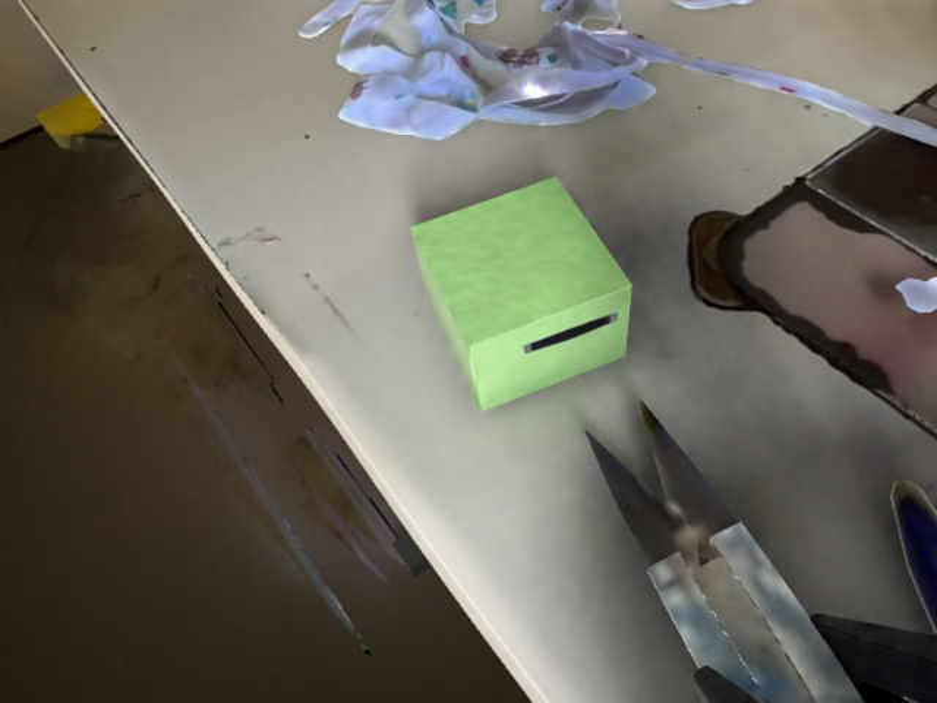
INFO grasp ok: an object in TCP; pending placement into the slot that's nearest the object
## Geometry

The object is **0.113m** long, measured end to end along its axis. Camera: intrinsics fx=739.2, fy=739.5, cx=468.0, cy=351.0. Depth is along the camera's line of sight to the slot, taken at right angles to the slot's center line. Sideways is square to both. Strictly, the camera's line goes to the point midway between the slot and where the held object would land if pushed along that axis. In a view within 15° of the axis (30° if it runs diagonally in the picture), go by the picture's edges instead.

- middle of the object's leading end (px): (611, 413)
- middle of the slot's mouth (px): (571, 333)
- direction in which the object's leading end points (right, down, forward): [-0.35, -0.70, 0.62]
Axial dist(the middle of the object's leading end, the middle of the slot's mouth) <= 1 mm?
no
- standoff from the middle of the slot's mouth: 24 mm
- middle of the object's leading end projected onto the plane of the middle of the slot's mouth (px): (571, 345)
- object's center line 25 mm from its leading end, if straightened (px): (659, 494)
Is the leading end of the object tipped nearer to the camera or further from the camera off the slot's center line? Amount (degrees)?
further, 2°
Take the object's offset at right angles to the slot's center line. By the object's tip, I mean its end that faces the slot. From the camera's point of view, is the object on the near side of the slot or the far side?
The far side.
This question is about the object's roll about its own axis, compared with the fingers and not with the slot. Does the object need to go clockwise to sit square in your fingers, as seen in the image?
Yes
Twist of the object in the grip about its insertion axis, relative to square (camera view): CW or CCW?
CCW
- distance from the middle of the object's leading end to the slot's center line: 5 mm
